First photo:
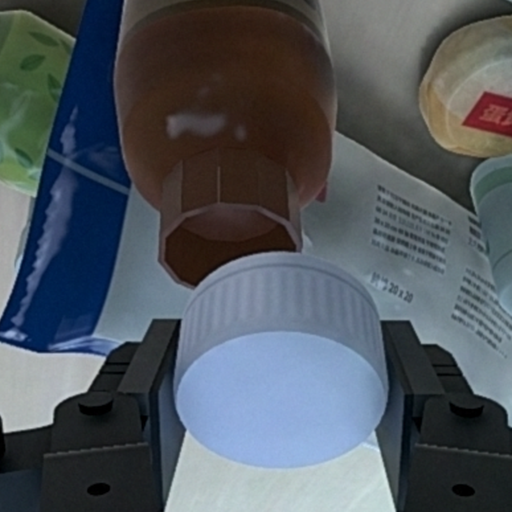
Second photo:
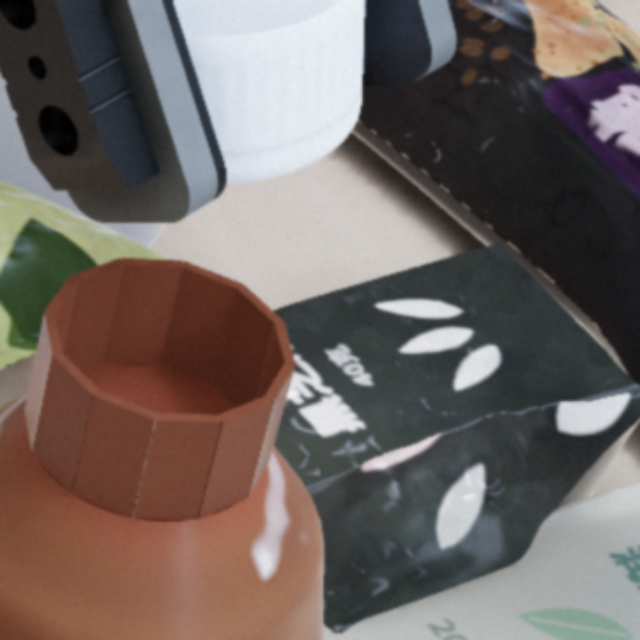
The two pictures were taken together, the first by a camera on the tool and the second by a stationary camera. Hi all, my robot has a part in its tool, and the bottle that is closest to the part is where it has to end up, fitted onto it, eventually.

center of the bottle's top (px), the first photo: [230, 253]
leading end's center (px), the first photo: [281, 325]
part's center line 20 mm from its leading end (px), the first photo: [281, 402]
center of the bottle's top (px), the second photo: [170, 337]
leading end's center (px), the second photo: [209, 110]
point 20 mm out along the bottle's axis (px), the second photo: [198, 217]
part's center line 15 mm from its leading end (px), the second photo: [209, 6]
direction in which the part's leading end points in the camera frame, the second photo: [0.00, 0.82, 0.57]
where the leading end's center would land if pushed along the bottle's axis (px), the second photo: [171, 272]
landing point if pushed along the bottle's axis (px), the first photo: [274, 225]

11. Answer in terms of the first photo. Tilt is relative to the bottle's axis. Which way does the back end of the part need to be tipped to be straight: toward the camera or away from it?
The back end needs to be tipped away from the camera.

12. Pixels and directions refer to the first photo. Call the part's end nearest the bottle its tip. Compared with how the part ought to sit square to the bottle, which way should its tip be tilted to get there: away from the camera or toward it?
Toward it

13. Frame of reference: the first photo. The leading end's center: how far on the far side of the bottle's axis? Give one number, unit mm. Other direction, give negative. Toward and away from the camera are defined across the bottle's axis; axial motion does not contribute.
-9.0

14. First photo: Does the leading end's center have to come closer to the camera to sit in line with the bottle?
no

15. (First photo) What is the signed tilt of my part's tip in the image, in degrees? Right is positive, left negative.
3°

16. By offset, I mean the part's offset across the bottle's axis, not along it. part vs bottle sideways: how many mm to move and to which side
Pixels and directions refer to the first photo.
10.1 mm, left

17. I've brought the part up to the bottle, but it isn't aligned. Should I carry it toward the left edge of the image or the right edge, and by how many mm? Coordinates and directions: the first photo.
The left edge, 10.1 mm

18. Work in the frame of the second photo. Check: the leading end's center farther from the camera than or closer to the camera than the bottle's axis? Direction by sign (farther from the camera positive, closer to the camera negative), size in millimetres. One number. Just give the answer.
13.5

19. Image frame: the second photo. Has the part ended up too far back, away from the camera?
Yes
